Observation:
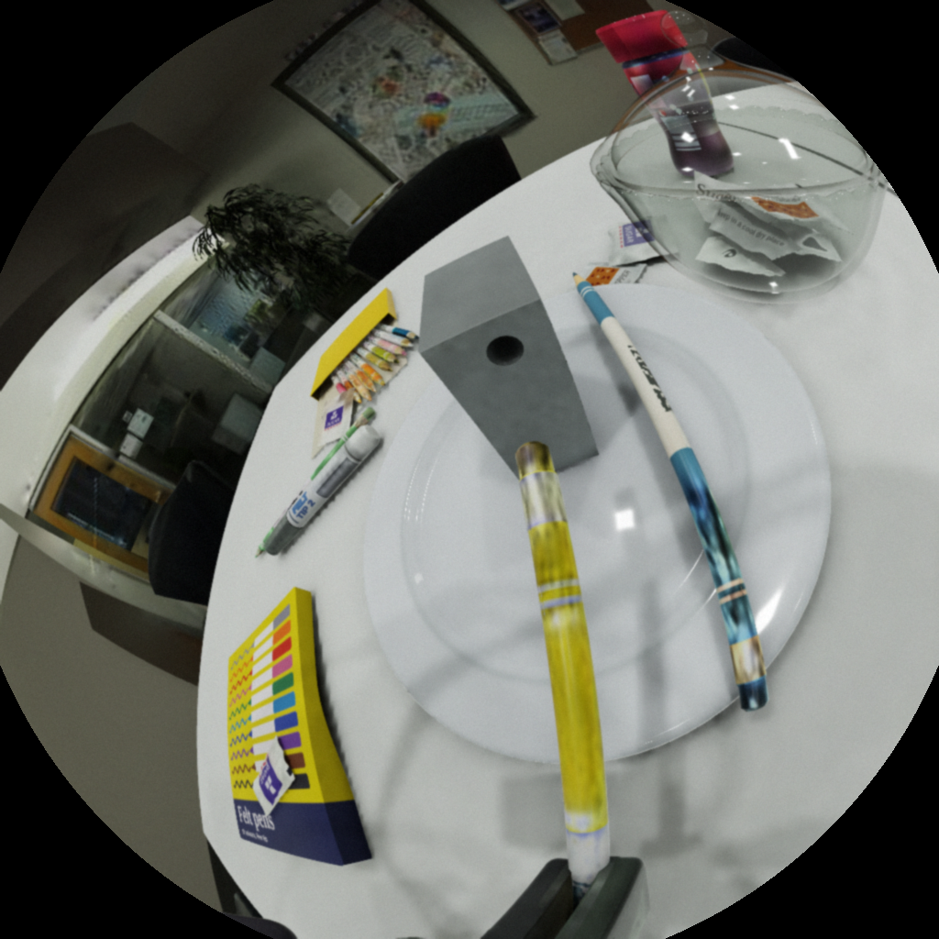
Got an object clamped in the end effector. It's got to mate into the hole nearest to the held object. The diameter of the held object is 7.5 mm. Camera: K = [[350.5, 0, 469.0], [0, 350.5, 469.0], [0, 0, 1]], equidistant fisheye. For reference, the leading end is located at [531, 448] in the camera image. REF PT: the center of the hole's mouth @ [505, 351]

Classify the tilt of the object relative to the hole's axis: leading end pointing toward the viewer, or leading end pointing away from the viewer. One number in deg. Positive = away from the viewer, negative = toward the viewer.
-7
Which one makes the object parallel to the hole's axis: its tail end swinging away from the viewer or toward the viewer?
toward
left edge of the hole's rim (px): [486, 355]
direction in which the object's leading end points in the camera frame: [-0.10, -0.88, 0.47]
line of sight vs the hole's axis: 37°
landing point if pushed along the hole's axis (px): [512, 367]
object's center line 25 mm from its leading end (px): [556, 573]
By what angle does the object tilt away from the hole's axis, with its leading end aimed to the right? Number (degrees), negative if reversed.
-1
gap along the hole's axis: 25.4 mm
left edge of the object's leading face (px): [514, 452]
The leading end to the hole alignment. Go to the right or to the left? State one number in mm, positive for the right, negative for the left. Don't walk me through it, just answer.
-0.9
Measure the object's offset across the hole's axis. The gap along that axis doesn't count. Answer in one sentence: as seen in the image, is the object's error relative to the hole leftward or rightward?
Its error is rightward.
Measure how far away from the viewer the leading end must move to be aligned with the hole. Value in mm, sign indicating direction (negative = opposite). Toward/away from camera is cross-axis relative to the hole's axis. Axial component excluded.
-5.4
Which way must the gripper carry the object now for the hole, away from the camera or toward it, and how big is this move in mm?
Toward the camera, 5.4 mm.
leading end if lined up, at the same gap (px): [523, 432]
